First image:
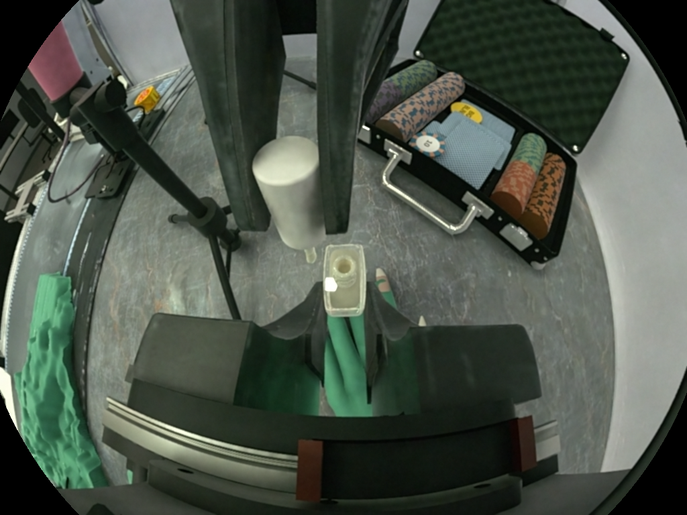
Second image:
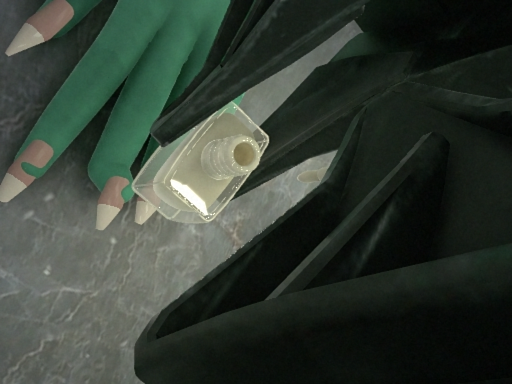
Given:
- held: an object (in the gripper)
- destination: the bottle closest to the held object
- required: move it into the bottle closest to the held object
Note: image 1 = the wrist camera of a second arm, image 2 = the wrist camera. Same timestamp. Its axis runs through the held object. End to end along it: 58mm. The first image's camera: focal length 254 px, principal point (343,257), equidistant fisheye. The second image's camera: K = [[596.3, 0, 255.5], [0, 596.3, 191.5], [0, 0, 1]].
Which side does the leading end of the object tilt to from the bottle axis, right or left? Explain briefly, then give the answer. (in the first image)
Leading end at (312,260)
50 mm back along its center line: (291,180)
If it were straight, that would be at (282,190)
The difference has a component of 10.6 px right
At about 4.2 px/mm, that's 10.6 / 4.2 = 2.5 mm
Its tail end leans asin(2.5 / 50) = 3° that way, so its leading end points left
Answer: Left

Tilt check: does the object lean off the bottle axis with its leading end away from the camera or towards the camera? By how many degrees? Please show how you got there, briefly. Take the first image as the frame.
Leading end at (312,260)
50 mm back along its center line: (291,180)
If it were straight, that would be at (282,190)
The difference has a component of 7.6 px away from the camera
At about 3.26 px/mm, that's 7.6 / 3.26 = 2.3 mm
Its tail end leans asin(2.3 / 50) = 3° that way, so its leading end points towards the camera
Answer: 3° towards

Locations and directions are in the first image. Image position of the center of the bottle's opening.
(344,266)

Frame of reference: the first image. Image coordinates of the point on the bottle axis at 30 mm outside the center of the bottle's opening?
(341,238)

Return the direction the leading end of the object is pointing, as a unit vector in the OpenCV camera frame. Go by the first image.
[-0.01, 0.39, 0.92]

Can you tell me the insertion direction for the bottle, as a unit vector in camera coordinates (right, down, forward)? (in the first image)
[0.03, 0.34, 0.94]

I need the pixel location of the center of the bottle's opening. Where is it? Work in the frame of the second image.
(244,154)

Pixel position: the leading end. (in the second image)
(300,177)

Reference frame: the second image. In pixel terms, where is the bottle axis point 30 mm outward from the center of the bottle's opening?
(311,138)

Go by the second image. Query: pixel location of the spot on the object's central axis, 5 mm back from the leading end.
(311,176)

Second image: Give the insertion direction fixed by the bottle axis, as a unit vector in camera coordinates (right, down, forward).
[-0.54, 0.07, 0.84]

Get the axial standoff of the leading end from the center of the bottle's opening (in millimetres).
11.5

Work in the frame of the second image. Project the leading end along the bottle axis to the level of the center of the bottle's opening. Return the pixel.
(276,181)

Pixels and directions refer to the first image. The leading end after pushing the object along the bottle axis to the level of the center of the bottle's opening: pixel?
(316,269)

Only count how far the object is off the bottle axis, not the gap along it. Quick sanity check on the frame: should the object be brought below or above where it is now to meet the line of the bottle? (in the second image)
Above

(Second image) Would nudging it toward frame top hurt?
No
